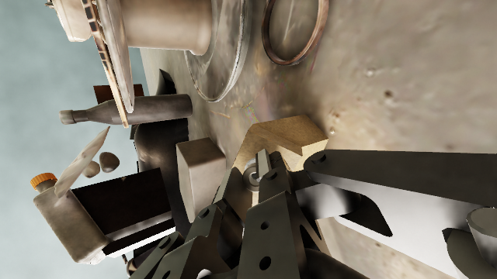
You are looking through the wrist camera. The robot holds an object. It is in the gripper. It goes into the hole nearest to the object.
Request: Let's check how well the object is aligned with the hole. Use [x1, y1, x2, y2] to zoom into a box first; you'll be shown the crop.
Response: [200, 120, 300, 220]
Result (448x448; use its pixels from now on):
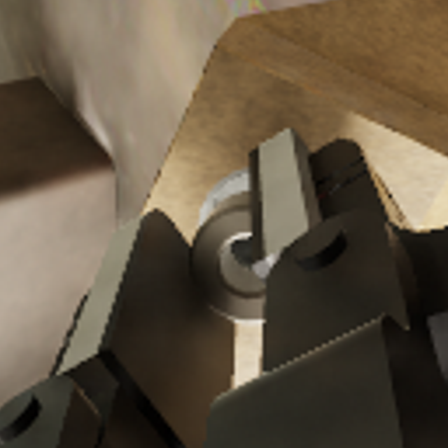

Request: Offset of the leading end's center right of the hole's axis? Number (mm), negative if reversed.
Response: -2

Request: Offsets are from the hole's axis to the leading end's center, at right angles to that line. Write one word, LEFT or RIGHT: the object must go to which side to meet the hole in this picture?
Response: RIGHT

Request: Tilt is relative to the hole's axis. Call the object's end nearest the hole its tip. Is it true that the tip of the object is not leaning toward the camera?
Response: Yes

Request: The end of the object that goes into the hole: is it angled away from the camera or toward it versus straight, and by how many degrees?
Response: Away from the camera, 14°

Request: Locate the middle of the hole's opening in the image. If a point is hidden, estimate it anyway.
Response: [272, 234]

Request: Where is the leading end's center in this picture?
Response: [257, 244]

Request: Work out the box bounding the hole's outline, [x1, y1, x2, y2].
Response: [204, 171, 343, 295]

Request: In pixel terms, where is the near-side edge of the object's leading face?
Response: [275, 192]

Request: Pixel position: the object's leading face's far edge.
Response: [239, 295]

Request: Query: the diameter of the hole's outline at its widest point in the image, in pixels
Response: 142 px

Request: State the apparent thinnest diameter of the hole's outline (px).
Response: 121 px

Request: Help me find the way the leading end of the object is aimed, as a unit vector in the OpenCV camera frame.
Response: [0.16, -0.09, 0.98]

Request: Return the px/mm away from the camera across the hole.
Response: 5.6

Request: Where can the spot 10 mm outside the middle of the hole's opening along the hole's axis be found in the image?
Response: [261, 268]

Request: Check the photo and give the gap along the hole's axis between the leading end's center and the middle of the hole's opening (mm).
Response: 5 mm

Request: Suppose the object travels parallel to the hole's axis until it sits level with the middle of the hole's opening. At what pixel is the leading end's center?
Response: [262, 228]
